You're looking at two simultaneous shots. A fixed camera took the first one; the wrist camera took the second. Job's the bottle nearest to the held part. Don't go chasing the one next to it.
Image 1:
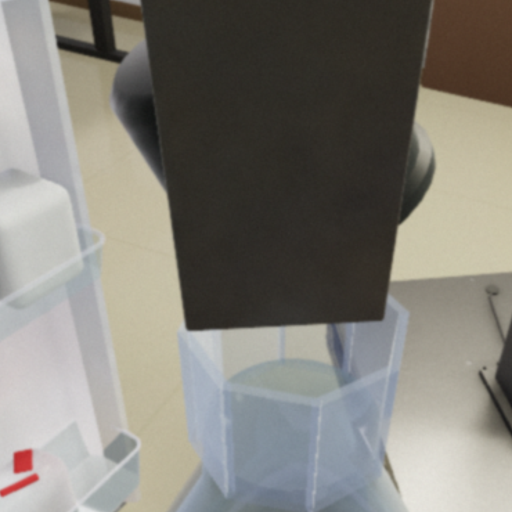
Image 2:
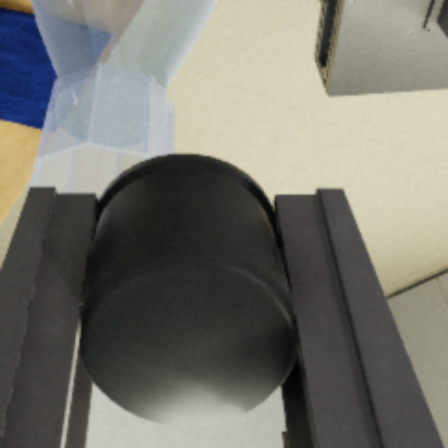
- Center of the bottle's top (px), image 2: x=100, y=187
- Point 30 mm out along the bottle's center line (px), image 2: x=82, y=346
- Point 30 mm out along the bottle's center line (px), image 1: x=306, y=108

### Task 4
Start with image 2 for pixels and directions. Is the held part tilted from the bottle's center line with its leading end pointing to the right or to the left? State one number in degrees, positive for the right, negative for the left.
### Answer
1.8

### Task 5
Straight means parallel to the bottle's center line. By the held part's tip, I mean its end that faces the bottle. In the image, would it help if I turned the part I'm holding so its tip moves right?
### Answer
No
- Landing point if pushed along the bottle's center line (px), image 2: x=182, y=193
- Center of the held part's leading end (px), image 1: x=310, y=194

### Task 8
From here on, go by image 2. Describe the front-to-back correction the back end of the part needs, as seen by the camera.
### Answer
Leaning away from the camera
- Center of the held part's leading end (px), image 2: x=183, y=236
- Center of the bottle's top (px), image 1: x=298, y=320
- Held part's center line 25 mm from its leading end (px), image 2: x=187, y=346

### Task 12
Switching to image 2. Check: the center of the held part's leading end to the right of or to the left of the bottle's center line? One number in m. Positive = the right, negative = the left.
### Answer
0.0176

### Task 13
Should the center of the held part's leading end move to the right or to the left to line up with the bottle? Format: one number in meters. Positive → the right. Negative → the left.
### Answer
-0.0176
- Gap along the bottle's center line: 0.0095 m

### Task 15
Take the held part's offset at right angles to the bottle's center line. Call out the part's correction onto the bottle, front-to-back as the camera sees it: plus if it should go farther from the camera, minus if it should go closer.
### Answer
-1.7 mm

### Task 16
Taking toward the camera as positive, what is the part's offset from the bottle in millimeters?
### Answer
-1.7 mm
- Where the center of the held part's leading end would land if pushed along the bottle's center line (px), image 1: x=308, y=248
